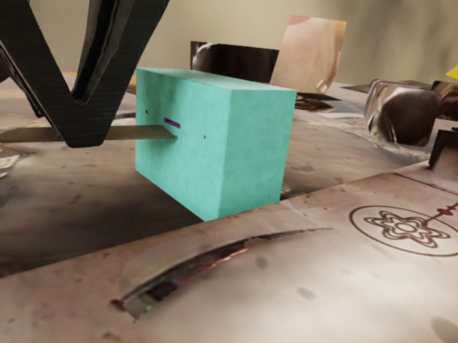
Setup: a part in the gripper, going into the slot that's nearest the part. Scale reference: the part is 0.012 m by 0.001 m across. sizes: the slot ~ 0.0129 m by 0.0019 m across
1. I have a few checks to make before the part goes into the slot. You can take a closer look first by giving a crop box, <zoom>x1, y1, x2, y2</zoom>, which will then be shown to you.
<zoom>80, 80, 200, 200</zoom>
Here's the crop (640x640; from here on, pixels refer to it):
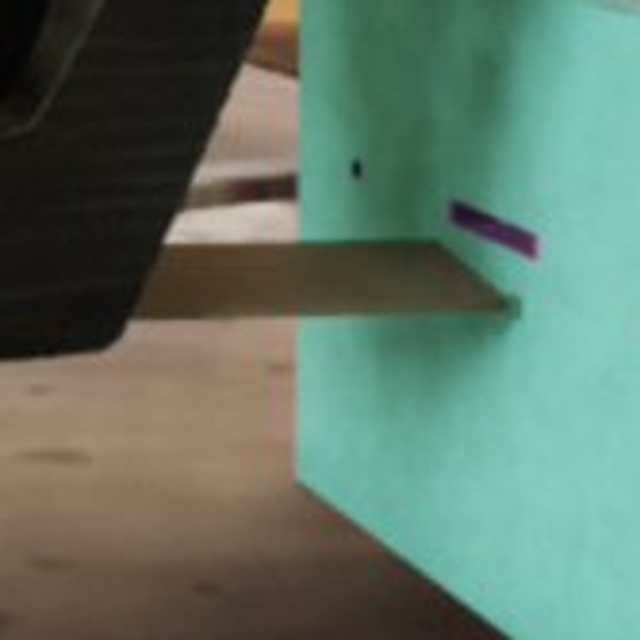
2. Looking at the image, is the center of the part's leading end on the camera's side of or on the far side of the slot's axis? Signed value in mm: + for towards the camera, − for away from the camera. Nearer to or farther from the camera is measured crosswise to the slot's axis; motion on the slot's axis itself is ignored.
-1.4
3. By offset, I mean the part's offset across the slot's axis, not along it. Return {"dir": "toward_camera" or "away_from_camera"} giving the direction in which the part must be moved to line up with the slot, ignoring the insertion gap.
{"dir": "toward_camera"}
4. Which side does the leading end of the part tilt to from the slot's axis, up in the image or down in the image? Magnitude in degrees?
2 degrees down
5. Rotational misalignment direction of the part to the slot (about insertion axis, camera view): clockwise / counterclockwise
clockwise
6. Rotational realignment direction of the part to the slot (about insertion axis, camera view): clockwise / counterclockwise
counterclockwise
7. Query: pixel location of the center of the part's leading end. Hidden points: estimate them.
(470, 273)
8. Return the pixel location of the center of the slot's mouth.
(493, 228)
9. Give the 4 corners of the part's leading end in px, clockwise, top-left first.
(435, 238), (509, 299), (507, 311), (433, 250)
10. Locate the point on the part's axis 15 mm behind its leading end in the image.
(290, 279)
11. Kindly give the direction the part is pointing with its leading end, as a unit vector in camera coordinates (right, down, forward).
[0.77, -0.10, 0.63]
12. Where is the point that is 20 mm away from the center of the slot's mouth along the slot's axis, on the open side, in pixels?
(246, 243)
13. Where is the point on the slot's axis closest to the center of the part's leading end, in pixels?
(475, 229)
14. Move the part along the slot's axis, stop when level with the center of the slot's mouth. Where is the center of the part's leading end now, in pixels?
(488, 272)
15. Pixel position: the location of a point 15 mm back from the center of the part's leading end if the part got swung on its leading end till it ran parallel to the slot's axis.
(288, 287)
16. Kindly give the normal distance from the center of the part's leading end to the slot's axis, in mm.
3.6
